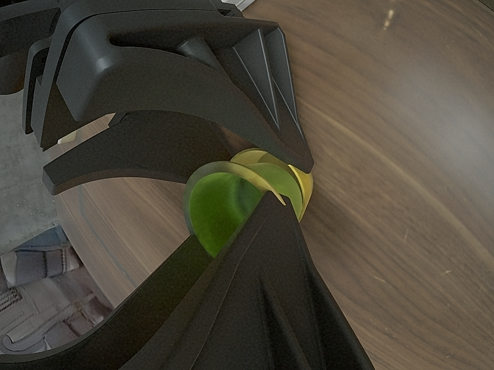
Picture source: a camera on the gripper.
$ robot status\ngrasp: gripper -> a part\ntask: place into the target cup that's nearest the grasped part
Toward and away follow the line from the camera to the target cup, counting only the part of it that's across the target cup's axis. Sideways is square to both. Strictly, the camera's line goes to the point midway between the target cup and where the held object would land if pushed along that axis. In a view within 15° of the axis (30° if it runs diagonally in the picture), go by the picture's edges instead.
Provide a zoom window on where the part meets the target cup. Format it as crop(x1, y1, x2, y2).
crop(180, 110, 350, 280)
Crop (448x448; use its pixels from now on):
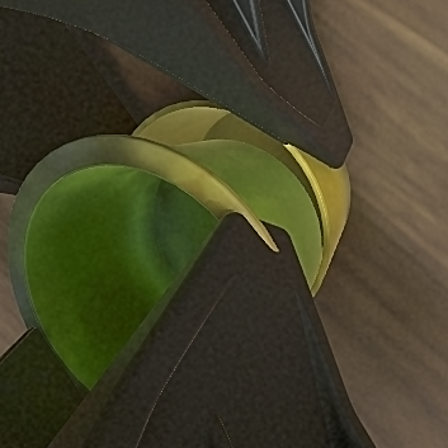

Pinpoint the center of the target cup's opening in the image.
(211, 224)

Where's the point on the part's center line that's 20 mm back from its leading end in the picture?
(181, 271)

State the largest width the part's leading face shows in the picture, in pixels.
192 px

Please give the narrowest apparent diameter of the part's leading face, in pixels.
158 px

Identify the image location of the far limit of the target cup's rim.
(140, 274)

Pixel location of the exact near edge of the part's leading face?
(302, 183)

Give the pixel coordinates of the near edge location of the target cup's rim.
(298, 162)

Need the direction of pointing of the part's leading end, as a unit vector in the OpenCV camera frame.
[0.52, -0.31, 0.80]

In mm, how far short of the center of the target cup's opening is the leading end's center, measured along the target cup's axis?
1 mm

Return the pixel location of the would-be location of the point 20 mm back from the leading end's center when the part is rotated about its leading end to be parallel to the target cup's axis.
(179, 269)

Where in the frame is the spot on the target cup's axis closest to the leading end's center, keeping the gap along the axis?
(209, 225)

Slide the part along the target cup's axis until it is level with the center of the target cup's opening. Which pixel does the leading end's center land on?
(233, 230)

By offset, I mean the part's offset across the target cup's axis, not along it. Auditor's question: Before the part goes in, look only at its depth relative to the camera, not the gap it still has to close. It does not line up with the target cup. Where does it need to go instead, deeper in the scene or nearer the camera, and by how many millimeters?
Deeper in the scene, 4 mm

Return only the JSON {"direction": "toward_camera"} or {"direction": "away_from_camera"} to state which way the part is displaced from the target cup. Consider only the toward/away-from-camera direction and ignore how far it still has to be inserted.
{"direction": "toward_camera"}

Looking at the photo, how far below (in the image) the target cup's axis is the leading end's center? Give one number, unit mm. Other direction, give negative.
4

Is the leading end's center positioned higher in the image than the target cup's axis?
no
